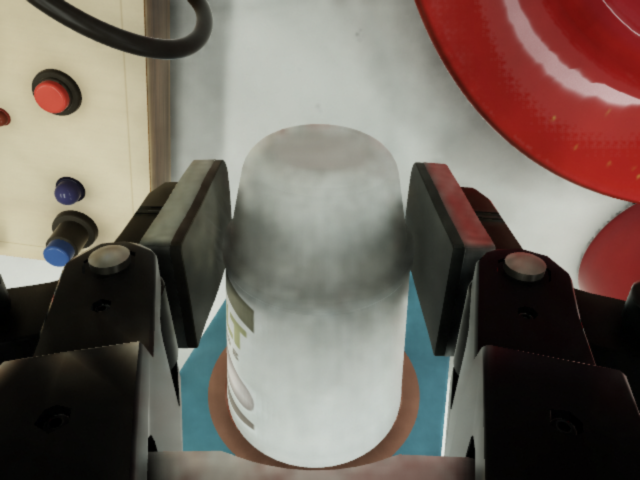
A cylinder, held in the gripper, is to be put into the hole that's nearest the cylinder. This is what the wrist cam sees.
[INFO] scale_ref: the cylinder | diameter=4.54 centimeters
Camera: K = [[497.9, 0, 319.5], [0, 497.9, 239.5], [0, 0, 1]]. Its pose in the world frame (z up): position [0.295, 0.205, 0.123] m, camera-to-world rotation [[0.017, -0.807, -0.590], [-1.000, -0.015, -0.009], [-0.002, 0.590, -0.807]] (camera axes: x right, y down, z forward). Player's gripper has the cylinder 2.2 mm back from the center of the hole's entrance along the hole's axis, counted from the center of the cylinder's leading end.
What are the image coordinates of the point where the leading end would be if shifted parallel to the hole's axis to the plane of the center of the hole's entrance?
(314, 391)
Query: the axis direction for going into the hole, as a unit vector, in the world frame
[-1.00, 0.00, 0.00]
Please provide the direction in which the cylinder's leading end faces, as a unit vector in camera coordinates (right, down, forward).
[-0.02, 0.80, 0.60]
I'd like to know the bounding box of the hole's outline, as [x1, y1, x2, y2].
[225, 318, 402, 465]
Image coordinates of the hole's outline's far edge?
(315, 318)
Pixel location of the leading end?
(314, 386)
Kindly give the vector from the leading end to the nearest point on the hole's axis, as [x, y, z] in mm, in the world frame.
[0.0, 0.1, -3.3]
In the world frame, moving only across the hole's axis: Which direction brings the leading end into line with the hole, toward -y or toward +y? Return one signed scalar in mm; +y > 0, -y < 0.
0
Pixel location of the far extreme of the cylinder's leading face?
(315, 323)
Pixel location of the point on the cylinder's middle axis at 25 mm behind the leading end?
(316, 320)
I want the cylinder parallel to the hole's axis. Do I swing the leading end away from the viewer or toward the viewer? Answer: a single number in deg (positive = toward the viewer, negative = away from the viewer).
1
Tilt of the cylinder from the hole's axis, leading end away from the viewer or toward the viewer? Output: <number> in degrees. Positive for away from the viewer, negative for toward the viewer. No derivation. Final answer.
1
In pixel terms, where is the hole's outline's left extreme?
(226, 380)
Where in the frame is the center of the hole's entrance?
(314, 381)
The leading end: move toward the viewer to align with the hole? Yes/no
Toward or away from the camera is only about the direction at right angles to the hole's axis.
no
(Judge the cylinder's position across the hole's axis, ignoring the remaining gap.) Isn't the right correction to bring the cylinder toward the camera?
No
